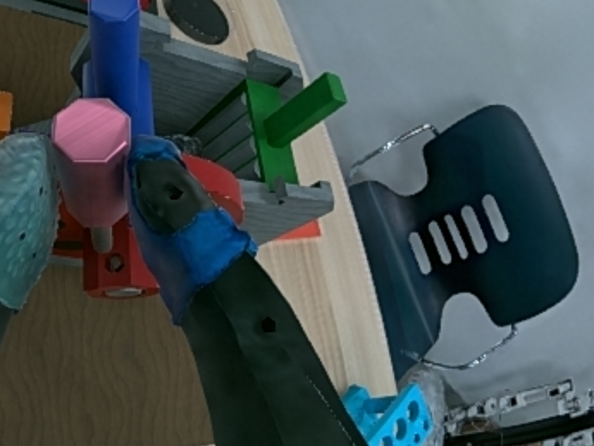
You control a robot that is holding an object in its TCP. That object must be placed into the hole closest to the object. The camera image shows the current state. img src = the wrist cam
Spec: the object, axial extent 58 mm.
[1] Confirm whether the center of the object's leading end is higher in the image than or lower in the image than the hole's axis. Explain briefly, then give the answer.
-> Leading end at (102, 246), hole at (114, 262)
Gap along the axis ≈ 12.2 mm
Pushed straight in, it lands at (113, 257)
Its miss has a component of 5.2 px up in the image
Scale that way ≈ 3.39 px/mm
Offset = 5.2 / 3.39 = 1.5 mm
=> Higher

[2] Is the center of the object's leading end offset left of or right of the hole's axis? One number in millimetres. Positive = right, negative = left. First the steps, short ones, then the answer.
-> Leading end at (102, 246), hole at (114, 262)
Gap along the axis ≈ 12.2 mm
Pushed straight in, it lands at (113, 257)
Its miss has a component of 0.7 px left
Scale that way ≈ 3.47 px/mm
Offset = 0.7 / 3.47 = 0.2 mm
=> -0.2

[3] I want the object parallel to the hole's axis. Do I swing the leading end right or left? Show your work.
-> Leading end at (102, 246)
50 mm back along its center line: (93, 153)
If it were straight, that would be at (30, 166)
The difference has a component of 60.3 px right
At about 5.71 px/mm, that's 60.3 / 5.71 = 10.6 mm
Its rear end leans asin(10.6 / 50) = 12° that way, so its leading end points left
=> Right

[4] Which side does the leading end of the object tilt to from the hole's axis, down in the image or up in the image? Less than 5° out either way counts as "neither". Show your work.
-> Leading end at (102, 246)
50 mm back along its center line: (93, 153)
If it were straight, that would be at (30, 166)
The difference has a component of 11.4 px up in the image
At about 5.43 px/mm, that's 11.4 / 5.43 = 2.1 mm
Its rear end leans asin(2.1 / 50) = 2° that way, so its leading end points down in the image
=> neither
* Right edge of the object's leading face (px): (111, 246)
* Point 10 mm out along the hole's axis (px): (105, 254)
